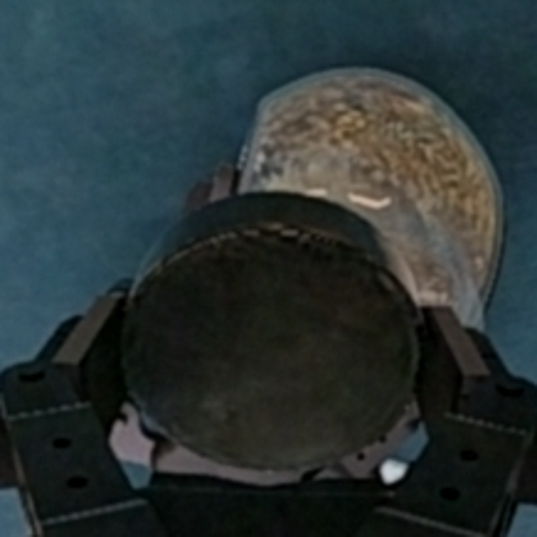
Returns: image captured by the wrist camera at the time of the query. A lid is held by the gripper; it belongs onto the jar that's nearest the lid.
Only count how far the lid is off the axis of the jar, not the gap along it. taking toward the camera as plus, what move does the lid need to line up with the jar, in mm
-11.0 mm
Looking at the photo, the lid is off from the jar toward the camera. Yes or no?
Yes
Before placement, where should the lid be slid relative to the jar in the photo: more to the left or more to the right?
It should be slid more to the right.
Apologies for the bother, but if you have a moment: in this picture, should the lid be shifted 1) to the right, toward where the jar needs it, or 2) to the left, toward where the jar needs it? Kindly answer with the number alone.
1
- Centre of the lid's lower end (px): (274, 320)
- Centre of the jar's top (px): (361, 341)
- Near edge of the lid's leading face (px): (260, 188)
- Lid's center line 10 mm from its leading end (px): (273, 346)
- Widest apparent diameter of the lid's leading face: 284 px
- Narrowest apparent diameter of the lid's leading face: 236 px
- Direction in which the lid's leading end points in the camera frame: [-0.01, -0.47, 0.88]
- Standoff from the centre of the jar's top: 4.8 mm
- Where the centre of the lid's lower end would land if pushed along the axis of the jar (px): (274, 309)
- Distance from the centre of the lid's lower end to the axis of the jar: 22.9 mm
